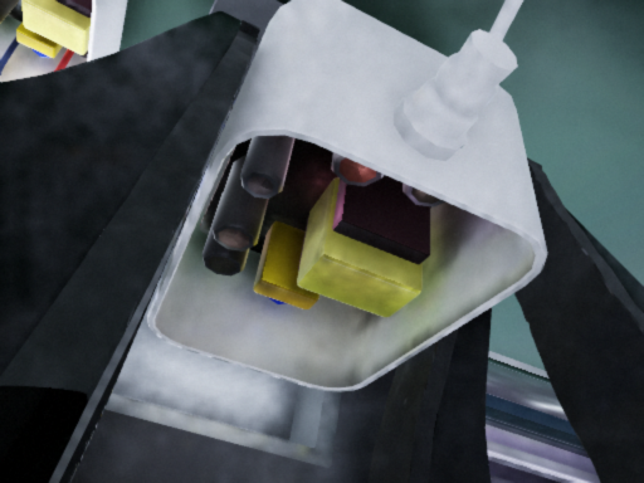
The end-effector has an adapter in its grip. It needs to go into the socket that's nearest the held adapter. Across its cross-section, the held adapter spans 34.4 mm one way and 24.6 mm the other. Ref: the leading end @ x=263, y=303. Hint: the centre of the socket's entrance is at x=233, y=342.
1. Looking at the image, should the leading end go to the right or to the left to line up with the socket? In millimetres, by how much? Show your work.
Leading end at x=263, y=303, socket at x=233, y=342
Gap along the axis ≈ 3.0 mm
Pushed straight in, it lands at x=258, y=308
Its miss has a component of 22.7 px to the right
Scale that way ≈ 5.76 px/mm
Offset = 22.7 / 5.76 = 3.9 mm
Answer: 3.9 mm left

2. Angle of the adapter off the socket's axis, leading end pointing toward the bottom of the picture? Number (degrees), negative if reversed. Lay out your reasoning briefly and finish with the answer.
Leading end at x=263, y=303
50 mm back along its center line: x=434, y=86
If it were straight, that would be at x=418, y=130
The difference has a component of 54.5 px toward the top of the picture
At about 8.46 px/mm, that's 54.5 / 8.46 = 6.4 mm
Its back end leans asin(6.4 / 50) = 7° that way, so its leading end points toward the bottom of the picture
Answer: 7

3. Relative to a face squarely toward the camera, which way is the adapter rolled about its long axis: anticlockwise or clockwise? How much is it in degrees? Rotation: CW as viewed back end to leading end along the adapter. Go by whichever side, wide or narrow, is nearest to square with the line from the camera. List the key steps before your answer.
Across its leading end, its midline runs from x=181, y=275 to x=338, y=329
Square to the camera, that would run from x=197, y=251 to x=329, y=355
So it's rolled about 22° anticlockwise
Answer: 22° anticlockwise

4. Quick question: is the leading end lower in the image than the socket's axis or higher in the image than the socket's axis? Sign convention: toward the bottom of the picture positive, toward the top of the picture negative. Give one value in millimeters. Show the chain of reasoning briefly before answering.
Leading end at x=263, y=303, socket at x=233, y=342
Gap along the axis ≈ 3.0 mm
Pushed straight in, it lands at x=258, y=308
Its miss has a component of 36.3 px toward the top of the picture
Scale that way ≈ 5.69 px/mm
Offset = 36.3 / 5.69 = 6.4 mm
Answer: -6.4

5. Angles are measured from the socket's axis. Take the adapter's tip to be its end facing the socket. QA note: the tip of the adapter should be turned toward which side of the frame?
Right

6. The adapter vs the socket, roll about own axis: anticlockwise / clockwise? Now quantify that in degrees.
0°
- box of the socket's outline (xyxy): [95, 241, 341, 448]
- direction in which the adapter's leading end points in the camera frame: [-0.42, 0.51, 0.75]
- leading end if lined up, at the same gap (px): x=238, y=338
